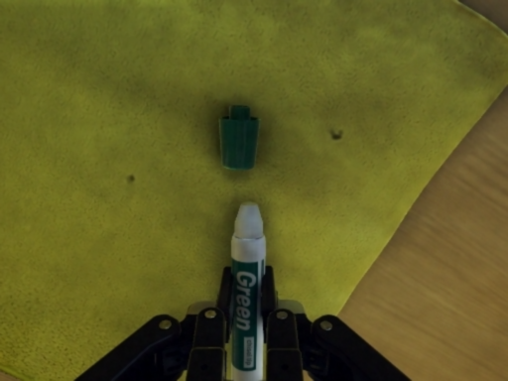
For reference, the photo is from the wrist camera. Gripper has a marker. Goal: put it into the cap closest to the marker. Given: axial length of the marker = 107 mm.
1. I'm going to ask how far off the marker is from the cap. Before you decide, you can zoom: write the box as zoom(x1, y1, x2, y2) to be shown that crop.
zoom(180, 130, 350, 300)
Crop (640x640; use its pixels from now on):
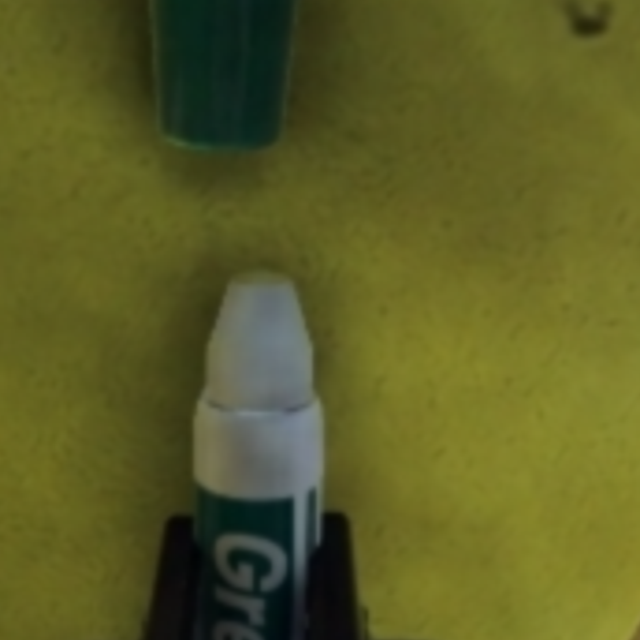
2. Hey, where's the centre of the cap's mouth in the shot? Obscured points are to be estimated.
(220, 134)
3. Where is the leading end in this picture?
(260, 278)
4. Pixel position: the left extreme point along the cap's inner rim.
(163, 132)
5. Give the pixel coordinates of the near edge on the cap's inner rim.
(218, 150)
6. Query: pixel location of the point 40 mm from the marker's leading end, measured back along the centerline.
(257, 554)
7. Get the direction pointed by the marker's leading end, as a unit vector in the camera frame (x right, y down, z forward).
[0.02, -0.98, -0.21]
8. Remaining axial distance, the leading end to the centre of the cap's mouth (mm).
19.6 mm
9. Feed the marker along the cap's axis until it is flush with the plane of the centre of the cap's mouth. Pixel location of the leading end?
(266, 136)
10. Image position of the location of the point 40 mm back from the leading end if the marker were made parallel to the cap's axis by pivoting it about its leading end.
(250, 538)
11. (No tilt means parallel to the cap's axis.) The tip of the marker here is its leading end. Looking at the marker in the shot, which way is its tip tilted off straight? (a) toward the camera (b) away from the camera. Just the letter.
b
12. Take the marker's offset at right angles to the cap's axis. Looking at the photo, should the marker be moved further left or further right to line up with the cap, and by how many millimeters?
Further left, 6.0 mm
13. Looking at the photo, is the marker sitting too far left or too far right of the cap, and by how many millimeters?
Too far right, 6.0 mm
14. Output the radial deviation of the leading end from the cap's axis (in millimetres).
6.0 mm
